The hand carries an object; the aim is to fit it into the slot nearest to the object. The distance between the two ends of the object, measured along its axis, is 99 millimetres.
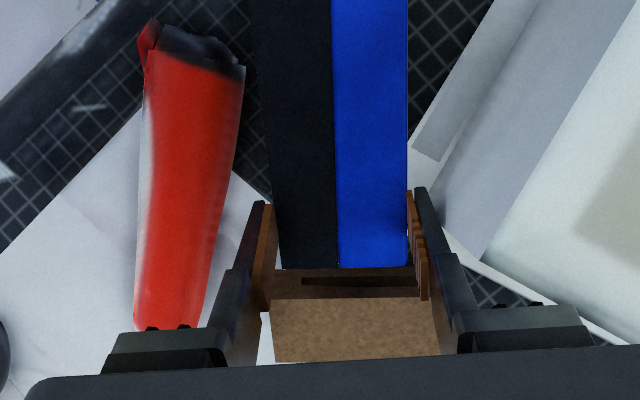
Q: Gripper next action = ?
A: Swing the object's rear end 5° toward the camera, pivoting on its leading end. Shift the object 7.6 mm right and 0.7 mm away from the camera. Then slide it straight in.

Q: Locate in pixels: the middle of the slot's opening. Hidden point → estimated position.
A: (363, 281)

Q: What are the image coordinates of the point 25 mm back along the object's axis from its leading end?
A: (340, 205)

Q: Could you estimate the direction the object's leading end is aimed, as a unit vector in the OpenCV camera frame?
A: [0.06, 0.92, 0.40]

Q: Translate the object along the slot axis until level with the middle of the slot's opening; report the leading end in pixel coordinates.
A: (343, 283)

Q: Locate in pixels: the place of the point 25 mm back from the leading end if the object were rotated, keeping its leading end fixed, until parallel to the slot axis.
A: (340, 208)

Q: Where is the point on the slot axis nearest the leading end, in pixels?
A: (363, 265)
